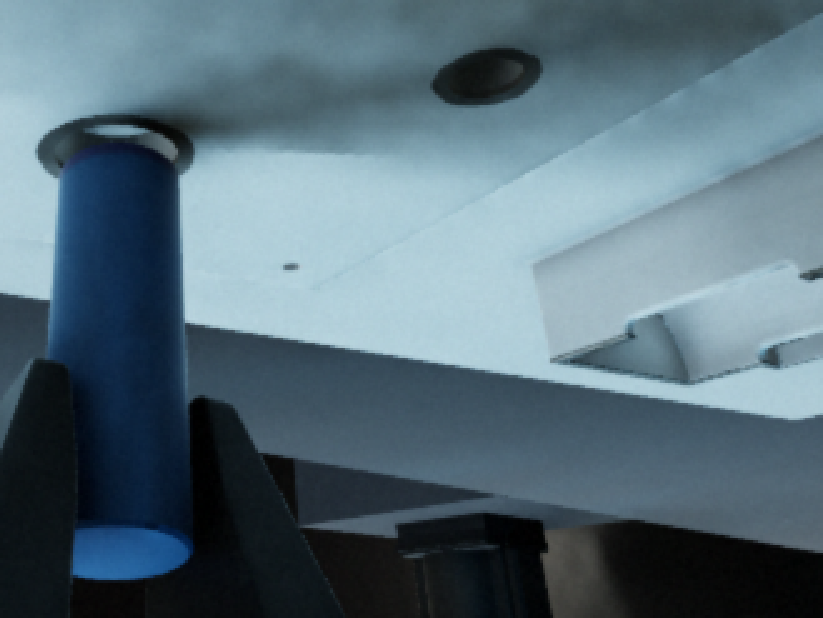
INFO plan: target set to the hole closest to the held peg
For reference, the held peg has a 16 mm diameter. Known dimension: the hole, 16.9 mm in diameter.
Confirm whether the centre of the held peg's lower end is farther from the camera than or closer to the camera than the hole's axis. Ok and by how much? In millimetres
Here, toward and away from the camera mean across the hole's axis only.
2.8 mm closer
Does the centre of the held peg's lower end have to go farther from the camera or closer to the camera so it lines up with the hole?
farther
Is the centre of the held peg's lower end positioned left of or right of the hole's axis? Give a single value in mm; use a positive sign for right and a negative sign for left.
0.5
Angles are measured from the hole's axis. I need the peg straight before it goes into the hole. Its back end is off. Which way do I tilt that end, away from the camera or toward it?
Away from the camera.
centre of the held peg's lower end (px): [119, 179]
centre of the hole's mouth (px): [115, 156]
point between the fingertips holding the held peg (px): [101, 397]
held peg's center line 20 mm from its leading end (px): [117, 307]
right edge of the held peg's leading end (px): [179, 180]
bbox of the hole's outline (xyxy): [54, 125, 177, 183]
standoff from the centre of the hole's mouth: 5.1 mm
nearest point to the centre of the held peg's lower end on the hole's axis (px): [115, 189]
